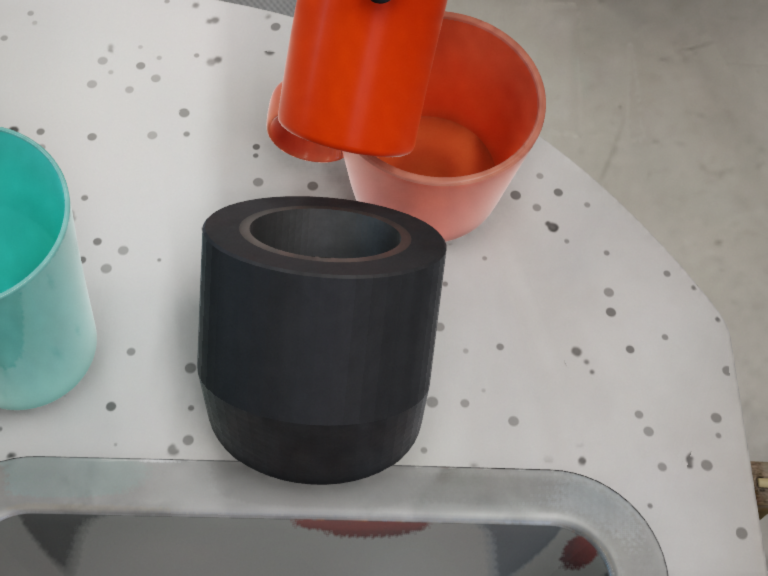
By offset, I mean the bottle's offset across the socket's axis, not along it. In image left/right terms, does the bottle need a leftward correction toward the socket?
Yes
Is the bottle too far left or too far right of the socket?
right
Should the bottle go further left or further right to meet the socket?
left
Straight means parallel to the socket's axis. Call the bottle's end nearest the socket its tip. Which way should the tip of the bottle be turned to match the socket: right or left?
Right
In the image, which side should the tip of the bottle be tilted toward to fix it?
Right
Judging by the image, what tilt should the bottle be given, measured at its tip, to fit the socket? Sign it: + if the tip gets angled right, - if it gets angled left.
8°
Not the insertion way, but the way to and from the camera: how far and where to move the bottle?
16.8 mm closer to the camera
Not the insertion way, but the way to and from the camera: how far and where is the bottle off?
16.8 mm too far from the camera
